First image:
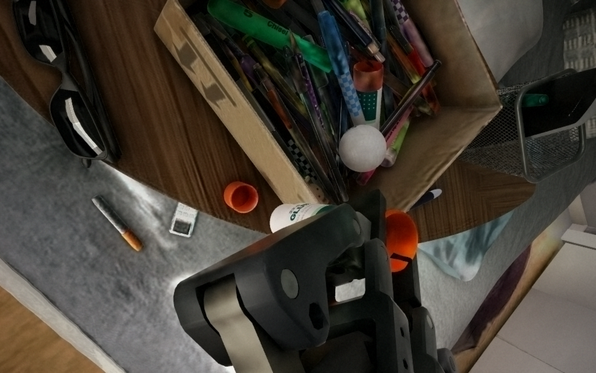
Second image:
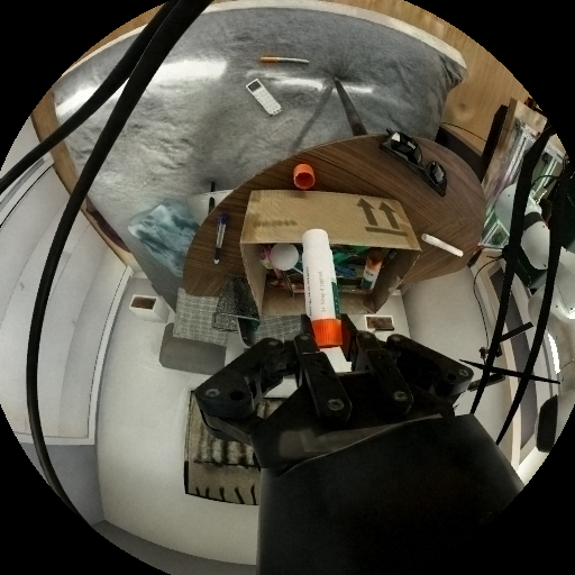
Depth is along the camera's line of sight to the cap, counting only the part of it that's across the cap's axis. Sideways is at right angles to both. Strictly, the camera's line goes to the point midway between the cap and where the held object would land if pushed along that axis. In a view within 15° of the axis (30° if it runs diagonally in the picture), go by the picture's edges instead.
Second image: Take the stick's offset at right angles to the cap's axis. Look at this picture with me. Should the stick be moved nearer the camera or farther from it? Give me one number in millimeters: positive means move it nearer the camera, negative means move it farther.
-2 mm

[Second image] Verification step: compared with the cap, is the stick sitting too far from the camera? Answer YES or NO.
NO

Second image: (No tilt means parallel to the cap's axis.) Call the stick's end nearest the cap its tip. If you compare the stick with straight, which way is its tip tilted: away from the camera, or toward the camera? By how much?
Toward the camera, 9 degrees

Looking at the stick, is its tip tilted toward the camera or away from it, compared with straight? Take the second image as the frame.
toward

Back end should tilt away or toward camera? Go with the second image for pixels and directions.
toward

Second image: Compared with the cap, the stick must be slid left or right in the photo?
Left

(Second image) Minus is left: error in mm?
4 mm

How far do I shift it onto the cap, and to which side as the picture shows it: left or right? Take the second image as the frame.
4 mm to the left
